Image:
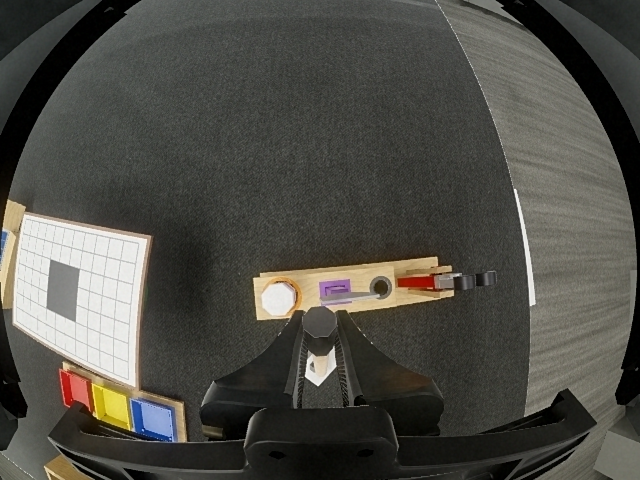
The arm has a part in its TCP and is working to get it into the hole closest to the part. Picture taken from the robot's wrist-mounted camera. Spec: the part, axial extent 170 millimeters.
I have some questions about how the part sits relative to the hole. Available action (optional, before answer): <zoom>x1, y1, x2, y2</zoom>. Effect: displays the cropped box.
<zoom>260, 310, 360, 410</zoom>
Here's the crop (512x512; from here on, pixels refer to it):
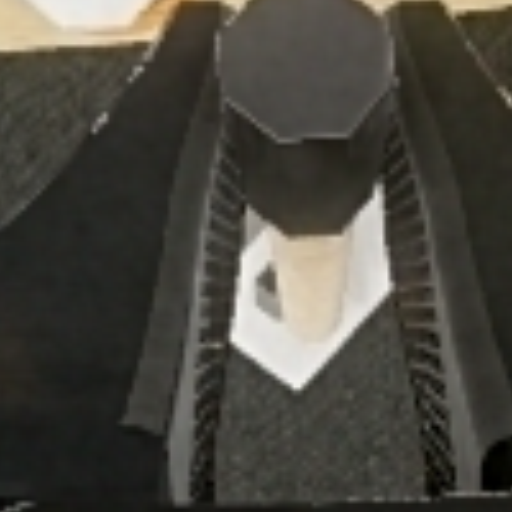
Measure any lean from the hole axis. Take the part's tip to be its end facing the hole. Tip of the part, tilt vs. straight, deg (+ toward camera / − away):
-26.3°
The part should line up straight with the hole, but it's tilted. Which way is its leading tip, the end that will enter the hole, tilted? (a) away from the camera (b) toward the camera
a
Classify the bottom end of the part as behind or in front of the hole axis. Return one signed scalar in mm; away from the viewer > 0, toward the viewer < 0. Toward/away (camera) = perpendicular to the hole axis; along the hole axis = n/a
4
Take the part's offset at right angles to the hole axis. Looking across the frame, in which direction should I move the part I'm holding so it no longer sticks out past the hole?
To the left.
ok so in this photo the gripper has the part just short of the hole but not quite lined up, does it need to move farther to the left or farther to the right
farther to the left
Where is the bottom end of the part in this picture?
(312, 317)
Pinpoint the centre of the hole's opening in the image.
(286, 290)
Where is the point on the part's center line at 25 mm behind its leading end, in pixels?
(312, 301)
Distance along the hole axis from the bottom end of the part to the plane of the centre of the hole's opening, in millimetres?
Unclear at this size: probably 0 to 15 mm. A closer look would help.
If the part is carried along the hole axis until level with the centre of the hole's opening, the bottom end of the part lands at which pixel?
(310, 304)
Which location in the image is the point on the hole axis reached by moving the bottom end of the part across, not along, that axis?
(288, 303)
